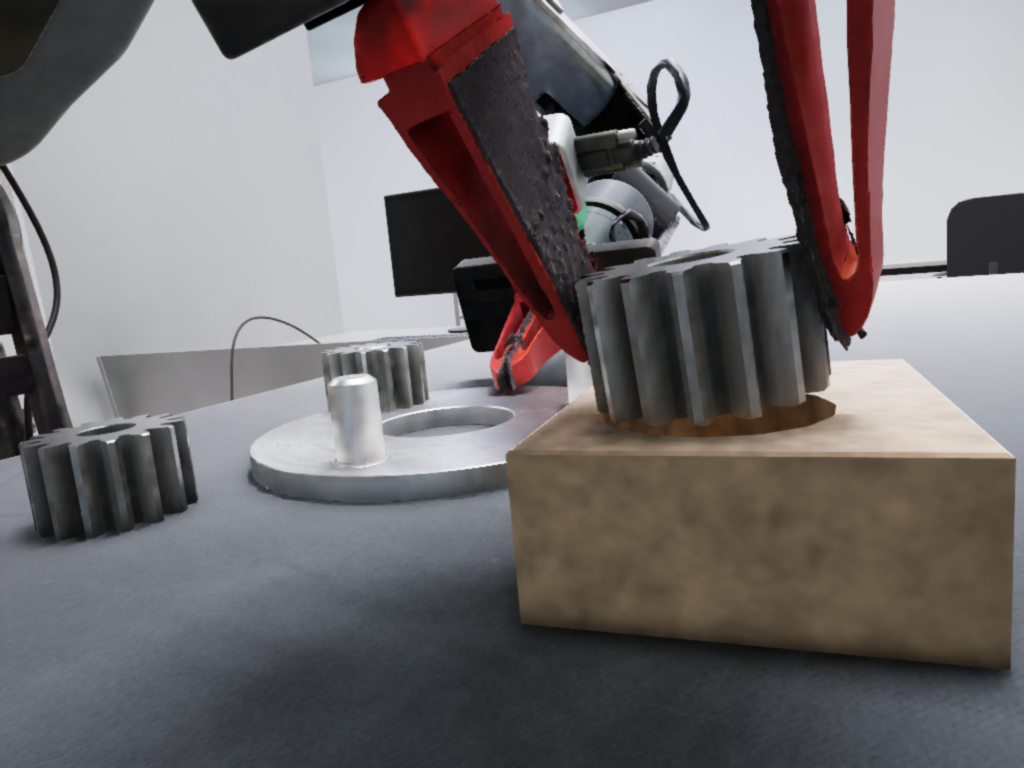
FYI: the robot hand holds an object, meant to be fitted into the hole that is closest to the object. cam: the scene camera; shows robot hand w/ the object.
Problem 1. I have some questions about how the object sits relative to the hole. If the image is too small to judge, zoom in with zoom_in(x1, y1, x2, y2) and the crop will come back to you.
zoom_in(430, 140, 880, 590)
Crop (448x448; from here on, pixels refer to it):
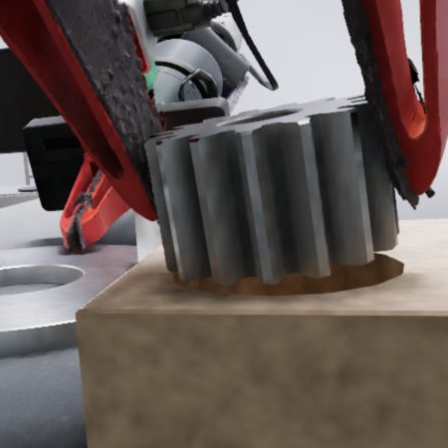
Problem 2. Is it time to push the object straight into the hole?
No. Tilt the object's top 5° right and 5° away from the camera, pivoting on its leading end. Shift the object 2.3 mm away from the camera. Then push it straight in.
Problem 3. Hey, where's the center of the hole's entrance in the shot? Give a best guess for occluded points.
[280, 267]
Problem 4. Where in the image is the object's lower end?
[278, 250]
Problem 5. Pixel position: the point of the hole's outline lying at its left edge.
[167, 271]
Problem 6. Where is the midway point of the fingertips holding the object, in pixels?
[273, 211]
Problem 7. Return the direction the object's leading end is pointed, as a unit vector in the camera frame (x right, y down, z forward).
[0.20, 0.96, 0.21]
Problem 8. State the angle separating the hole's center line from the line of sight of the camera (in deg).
78
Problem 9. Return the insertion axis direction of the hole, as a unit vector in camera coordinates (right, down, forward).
[0.09, 0.98, 0.16]
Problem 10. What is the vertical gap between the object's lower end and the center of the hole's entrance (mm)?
3.9
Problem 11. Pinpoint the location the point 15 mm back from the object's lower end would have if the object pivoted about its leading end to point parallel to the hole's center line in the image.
[275, 171]
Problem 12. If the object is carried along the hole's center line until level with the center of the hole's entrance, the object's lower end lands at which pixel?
[279, 270]
